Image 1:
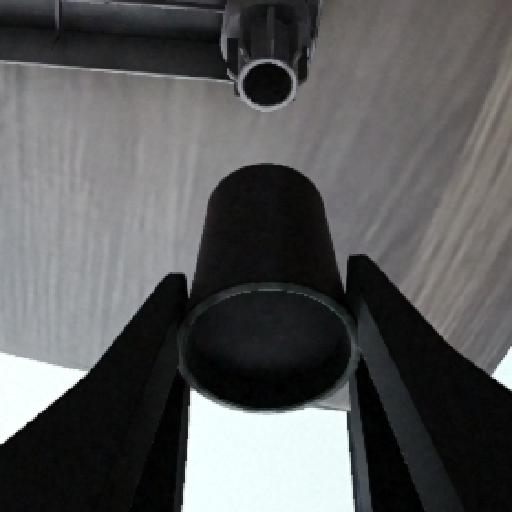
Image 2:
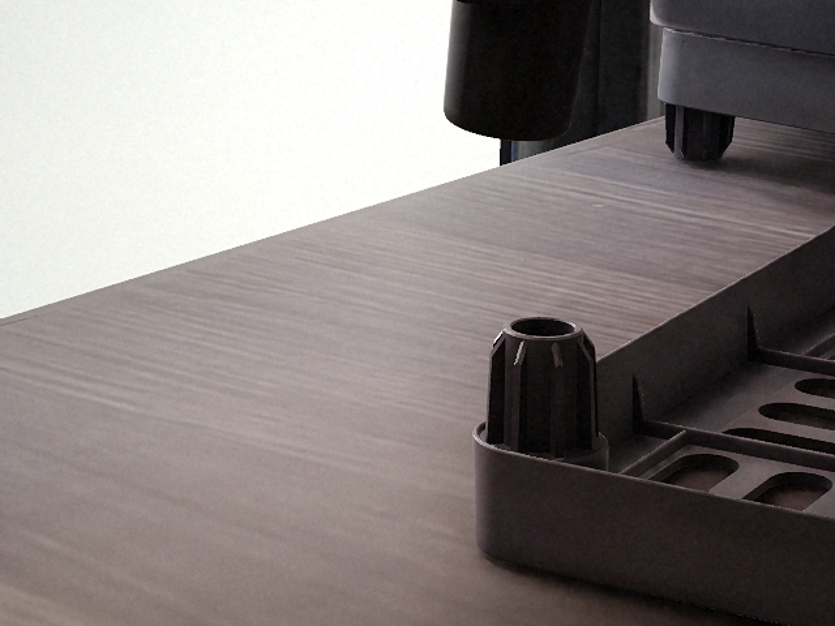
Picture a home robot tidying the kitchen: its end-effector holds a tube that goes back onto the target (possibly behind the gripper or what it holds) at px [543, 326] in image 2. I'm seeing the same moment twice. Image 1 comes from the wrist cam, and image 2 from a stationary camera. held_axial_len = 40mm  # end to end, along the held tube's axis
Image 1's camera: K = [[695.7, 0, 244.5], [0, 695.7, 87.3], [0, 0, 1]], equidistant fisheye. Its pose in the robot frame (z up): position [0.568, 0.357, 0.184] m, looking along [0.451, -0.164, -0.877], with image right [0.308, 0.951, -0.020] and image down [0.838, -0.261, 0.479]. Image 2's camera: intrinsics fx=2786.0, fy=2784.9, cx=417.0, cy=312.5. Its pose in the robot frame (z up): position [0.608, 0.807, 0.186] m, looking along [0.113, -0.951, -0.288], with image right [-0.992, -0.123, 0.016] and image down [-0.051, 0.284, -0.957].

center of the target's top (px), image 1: (267,84)
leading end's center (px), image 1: (265,210)
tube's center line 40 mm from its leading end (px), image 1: (268,355)
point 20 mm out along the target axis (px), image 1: (267,130)
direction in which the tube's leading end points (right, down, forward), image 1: [0.02, -0.38, 0.92]
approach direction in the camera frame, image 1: [0.02, -0.48, 0.88]
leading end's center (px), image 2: (506,124)
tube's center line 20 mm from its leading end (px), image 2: (520,12)
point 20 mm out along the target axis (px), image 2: (547,217)
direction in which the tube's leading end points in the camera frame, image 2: [-0.11, 0.94, 0.33]
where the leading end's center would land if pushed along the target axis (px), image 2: (500,319)
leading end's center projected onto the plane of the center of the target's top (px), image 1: (264,116)

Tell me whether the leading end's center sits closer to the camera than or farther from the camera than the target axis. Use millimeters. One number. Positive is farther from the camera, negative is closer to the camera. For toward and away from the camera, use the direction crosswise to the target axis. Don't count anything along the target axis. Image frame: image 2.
3.6

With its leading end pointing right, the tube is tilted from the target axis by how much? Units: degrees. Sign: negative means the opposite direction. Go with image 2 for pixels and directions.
-6

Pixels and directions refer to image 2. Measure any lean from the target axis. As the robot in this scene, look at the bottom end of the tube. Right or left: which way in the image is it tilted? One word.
left

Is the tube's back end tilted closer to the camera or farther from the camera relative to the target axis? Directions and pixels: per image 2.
closer

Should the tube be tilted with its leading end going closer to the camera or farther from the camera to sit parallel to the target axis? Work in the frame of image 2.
closer

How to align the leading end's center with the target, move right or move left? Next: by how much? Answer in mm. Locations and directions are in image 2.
right, 7.6 mm

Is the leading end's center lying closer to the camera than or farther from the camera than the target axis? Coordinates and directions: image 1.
farther
